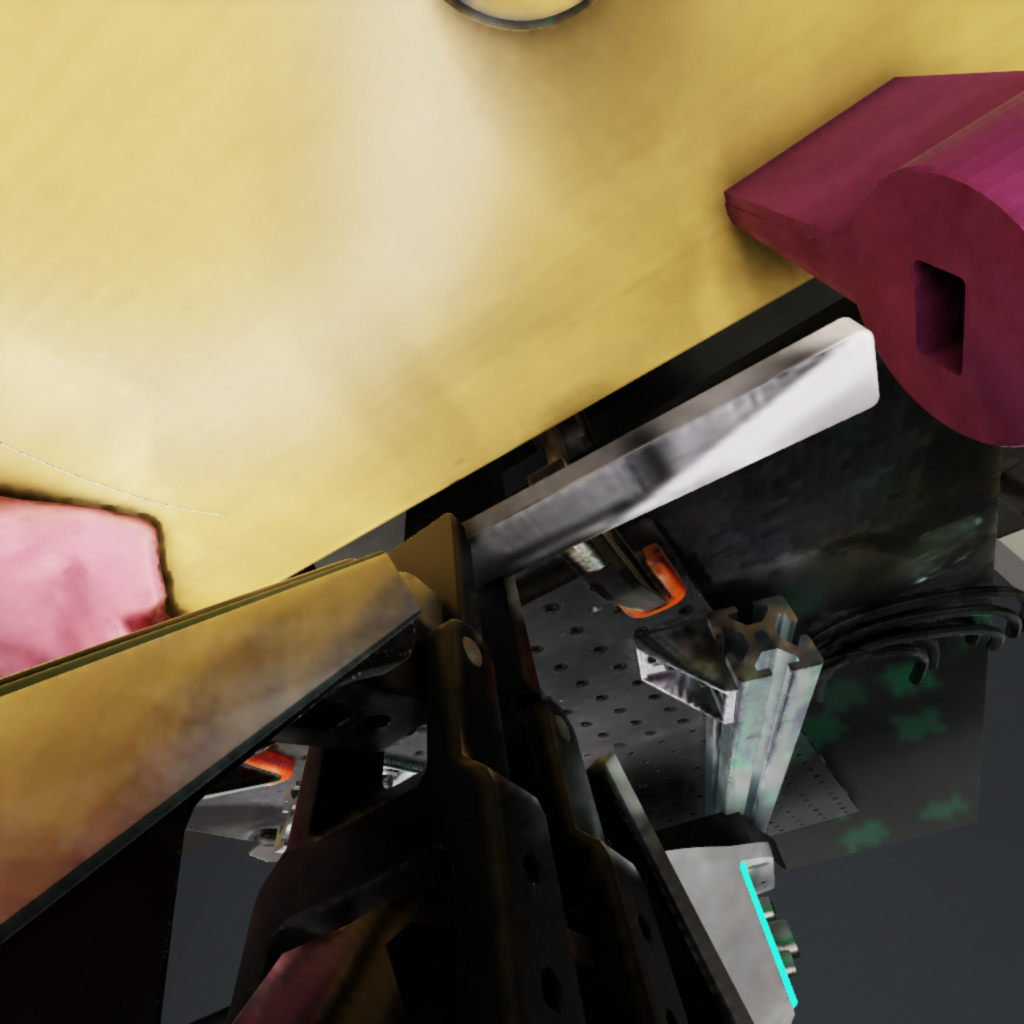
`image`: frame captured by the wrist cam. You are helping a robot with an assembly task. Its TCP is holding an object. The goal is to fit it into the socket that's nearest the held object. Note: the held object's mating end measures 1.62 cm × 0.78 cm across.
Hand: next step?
Tilt the object's rear end 3° nearer to the camera, pivoting on its leading end. Turn it 5° clockwise, as seen from its rear end. Move the object 2.1 mm nearer to the camera. Then slide it straight in.
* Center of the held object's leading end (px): (869, 356)
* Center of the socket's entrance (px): (938, 319)
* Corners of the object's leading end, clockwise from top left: (848, 311), (874, 327), (888, 399), (864, 380)
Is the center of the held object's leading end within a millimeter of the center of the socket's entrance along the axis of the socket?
No
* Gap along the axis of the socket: 10.1 mm
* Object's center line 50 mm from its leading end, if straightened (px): (613, 489)
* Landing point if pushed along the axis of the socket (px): (931, 323)
